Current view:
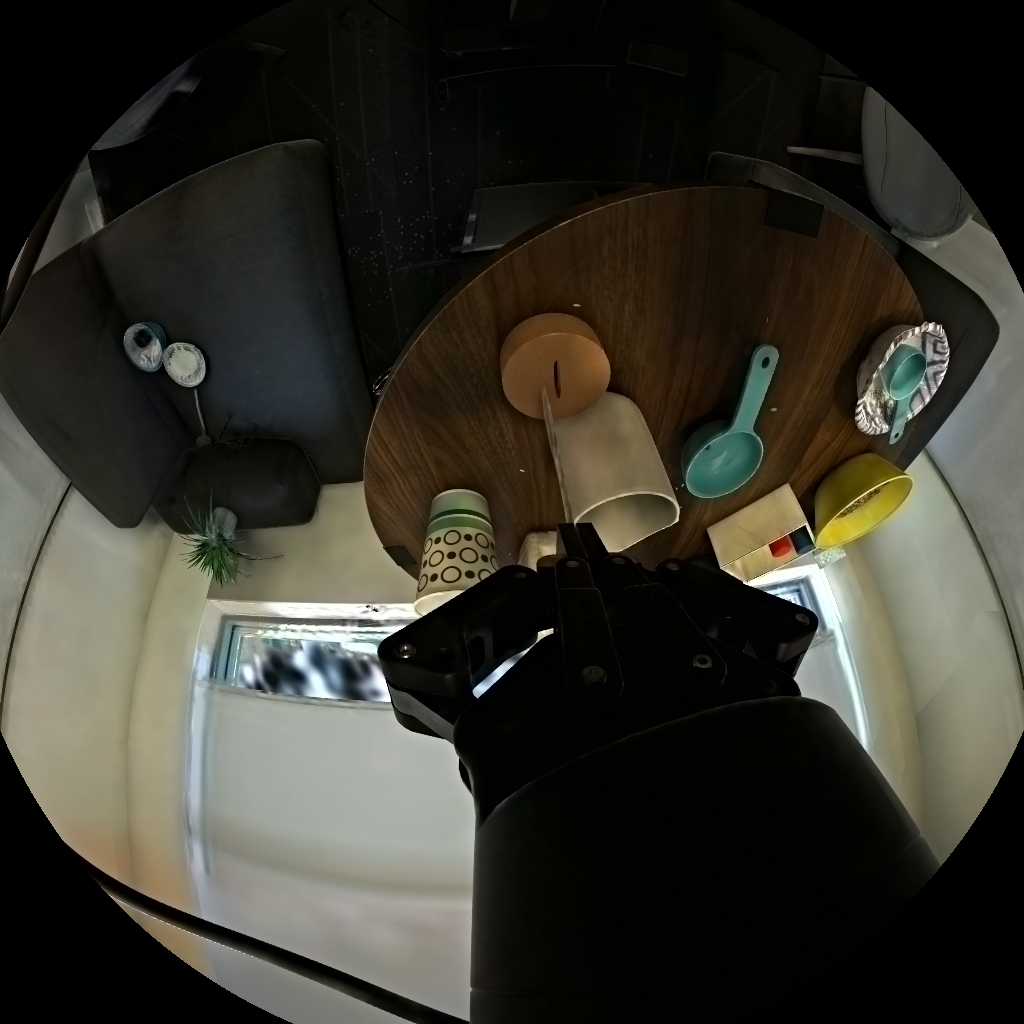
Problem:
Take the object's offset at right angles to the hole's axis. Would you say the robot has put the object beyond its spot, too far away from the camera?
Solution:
Yes
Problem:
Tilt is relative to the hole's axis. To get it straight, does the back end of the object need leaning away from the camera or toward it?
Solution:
Away from the camera
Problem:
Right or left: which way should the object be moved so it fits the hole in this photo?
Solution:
right
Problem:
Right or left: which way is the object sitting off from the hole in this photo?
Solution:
left
